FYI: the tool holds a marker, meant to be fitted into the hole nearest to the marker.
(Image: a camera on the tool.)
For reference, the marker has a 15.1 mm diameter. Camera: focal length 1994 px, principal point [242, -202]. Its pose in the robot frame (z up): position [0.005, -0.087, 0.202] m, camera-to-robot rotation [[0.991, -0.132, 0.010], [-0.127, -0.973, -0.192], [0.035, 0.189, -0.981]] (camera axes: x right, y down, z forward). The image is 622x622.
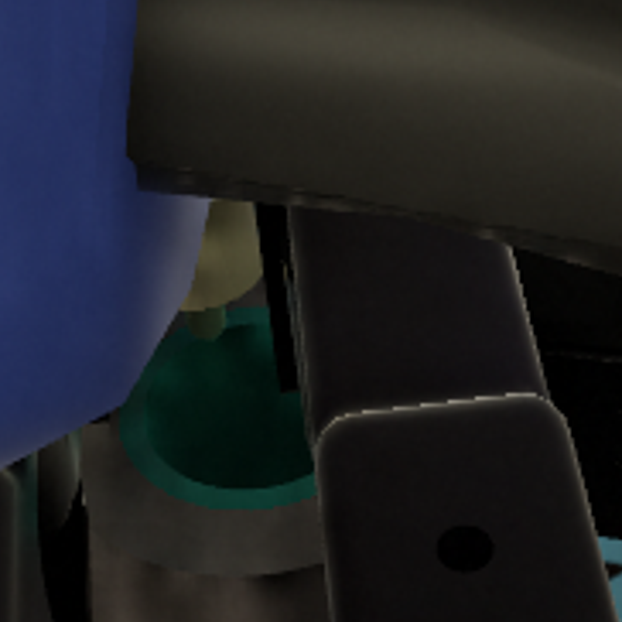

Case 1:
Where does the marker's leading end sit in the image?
[208, 335]

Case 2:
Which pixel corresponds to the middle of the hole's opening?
[254, 402]

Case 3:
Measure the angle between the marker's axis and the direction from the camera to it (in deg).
48 degrees

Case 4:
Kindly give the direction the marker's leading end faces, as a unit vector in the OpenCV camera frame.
[0.11, 0.88, 0.45]

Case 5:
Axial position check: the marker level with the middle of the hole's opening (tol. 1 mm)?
yes

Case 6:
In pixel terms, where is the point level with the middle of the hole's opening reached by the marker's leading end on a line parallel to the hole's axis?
[208, 336]

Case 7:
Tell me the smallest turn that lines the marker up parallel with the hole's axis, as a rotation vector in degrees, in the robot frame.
[1, 0, 0]

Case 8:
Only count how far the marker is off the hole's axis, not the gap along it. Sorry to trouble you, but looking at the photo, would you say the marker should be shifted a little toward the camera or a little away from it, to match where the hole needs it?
toward

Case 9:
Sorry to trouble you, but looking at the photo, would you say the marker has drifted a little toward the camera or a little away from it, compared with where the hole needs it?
away

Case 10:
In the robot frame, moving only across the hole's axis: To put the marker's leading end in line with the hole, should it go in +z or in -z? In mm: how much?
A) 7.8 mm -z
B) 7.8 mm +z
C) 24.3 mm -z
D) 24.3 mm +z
B

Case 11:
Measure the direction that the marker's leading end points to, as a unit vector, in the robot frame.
[-0.01, -0.96, -0.28]
